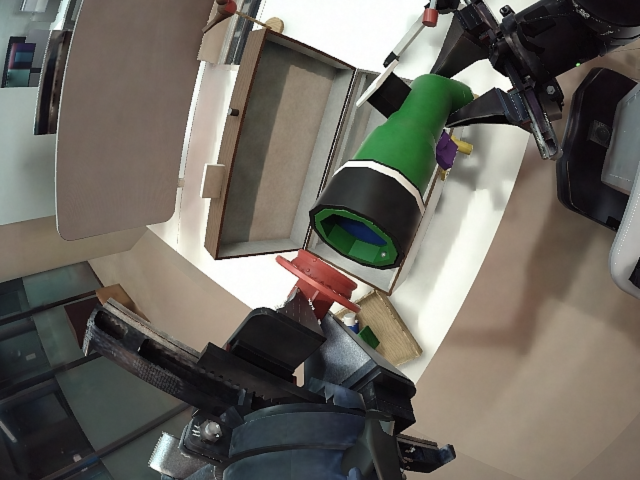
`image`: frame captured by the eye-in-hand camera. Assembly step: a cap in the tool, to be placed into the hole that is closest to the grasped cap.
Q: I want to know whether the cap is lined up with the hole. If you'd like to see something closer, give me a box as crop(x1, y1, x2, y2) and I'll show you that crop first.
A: crop(280, 160, 430, 310)
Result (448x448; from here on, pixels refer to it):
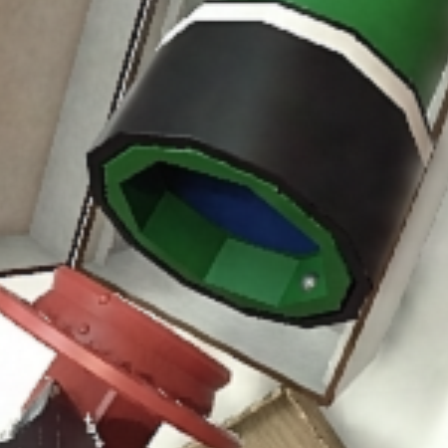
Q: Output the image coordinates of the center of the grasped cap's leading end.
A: (147, 318)
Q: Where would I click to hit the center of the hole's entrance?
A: (222, 239)
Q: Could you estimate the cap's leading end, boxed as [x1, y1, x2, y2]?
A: [59, 262, 235, 374]
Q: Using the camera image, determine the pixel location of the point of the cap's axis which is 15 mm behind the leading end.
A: (105, 383)
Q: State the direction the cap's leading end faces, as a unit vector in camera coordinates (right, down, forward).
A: [0.54, -0.84, 0.09]
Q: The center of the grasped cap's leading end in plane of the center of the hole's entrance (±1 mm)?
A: no
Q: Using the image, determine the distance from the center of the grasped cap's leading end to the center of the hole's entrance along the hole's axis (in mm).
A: 18.1
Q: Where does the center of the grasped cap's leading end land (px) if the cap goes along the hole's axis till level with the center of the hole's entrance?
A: (189, 245)
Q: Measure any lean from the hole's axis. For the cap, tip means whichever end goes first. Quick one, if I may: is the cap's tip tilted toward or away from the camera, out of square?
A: Toward
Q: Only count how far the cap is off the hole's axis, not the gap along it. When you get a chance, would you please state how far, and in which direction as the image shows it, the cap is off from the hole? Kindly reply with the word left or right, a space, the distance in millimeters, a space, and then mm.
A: left 5.0 mm
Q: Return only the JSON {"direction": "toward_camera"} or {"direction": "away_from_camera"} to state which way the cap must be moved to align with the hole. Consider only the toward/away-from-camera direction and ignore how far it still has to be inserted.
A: {"direction": "toward_camera"}
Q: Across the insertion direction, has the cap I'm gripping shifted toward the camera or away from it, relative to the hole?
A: It has shifted away from the camera.
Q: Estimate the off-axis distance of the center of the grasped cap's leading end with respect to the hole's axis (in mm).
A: 11.3
